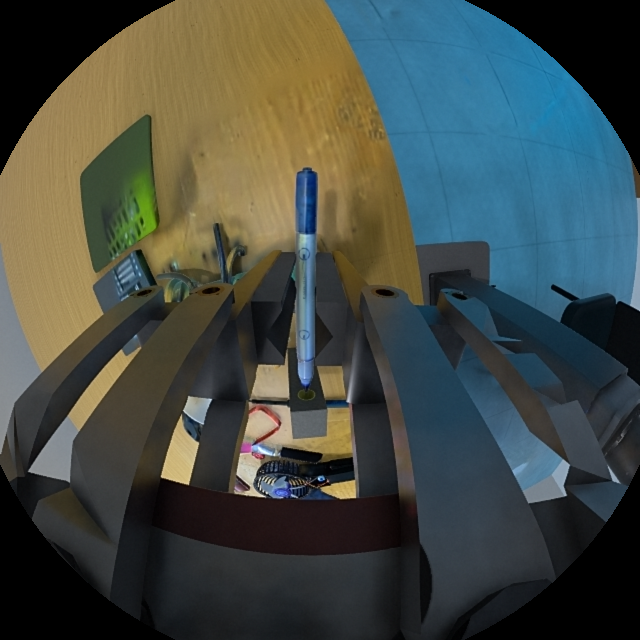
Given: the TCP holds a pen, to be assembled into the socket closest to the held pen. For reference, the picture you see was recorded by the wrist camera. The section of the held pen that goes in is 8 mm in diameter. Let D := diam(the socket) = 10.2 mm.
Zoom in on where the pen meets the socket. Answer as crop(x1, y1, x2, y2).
crop(260, 340, 360, 440)
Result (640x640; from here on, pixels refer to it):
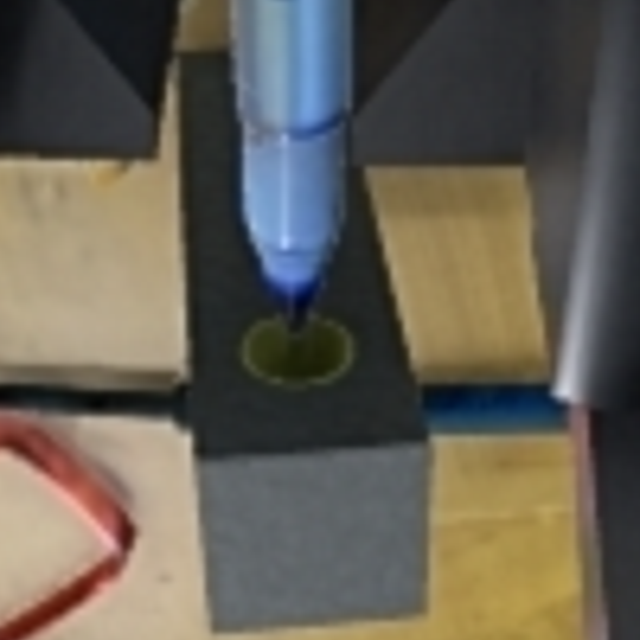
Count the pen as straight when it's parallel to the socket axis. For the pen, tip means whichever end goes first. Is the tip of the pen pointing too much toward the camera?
No
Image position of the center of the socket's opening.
(297, 349)
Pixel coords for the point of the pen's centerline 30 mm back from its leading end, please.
(294, 90)
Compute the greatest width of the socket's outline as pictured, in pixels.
103 px
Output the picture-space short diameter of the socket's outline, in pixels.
64 px
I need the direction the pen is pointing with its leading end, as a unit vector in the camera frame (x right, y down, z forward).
[-0.03, 0.89, 0.45]
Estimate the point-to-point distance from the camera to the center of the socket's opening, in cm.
15.5 cm
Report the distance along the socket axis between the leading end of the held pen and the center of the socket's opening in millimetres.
1.6 mm
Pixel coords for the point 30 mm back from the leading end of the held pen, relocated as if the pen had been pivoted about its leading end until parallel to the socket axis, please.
(290, 73)
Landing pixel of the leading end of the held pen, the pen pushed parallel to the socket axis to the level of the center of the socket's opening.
(297, 349)
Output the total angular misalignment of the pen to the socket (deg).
5 degrees
